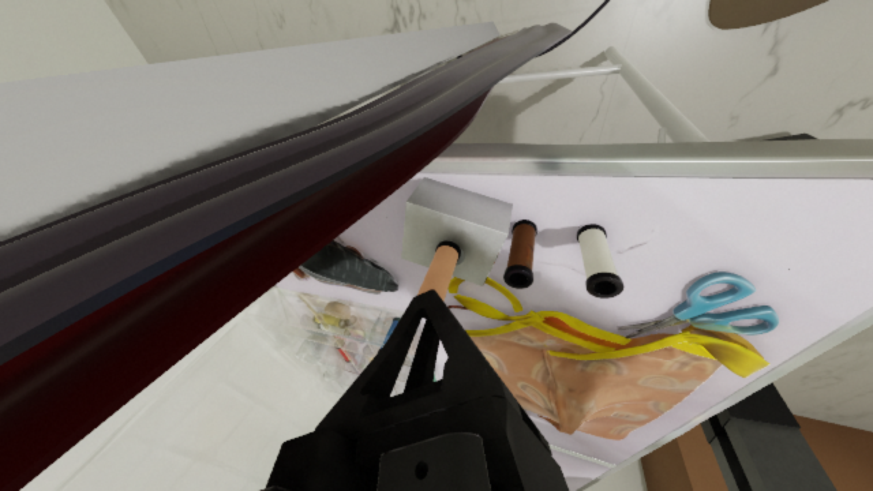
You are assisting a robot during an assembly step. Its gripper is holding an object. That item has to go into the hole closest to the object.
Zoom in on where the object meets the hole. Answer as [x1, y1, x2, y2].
[370, 210, 510, 350]
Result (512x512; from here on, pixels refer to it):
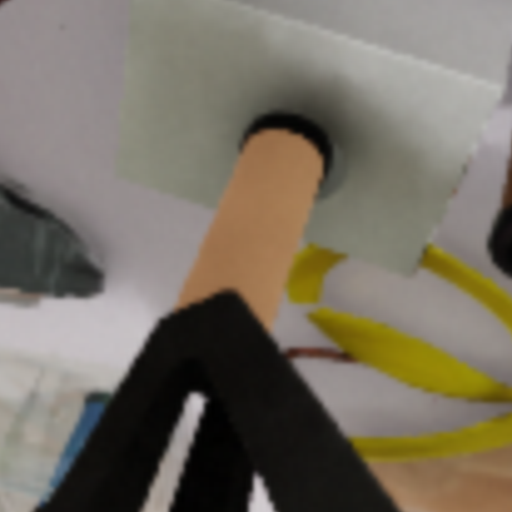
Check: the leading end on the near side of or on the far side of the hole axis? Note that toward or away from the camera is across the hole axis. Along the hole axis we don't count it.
near side
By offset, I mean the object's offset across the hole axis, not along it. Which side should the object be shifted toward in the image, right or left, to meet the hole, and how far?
Right, 1.6 mm
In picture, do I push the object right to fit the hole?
Yes
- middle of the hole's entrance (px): (291, 161)
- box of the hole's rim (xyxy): [237, 118, 346, 202]
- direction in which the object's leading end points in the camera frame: [0.28, -0.64, 0.71]
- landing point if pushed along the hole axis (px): (289, 144)
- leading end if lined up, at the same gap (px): (290, 163)
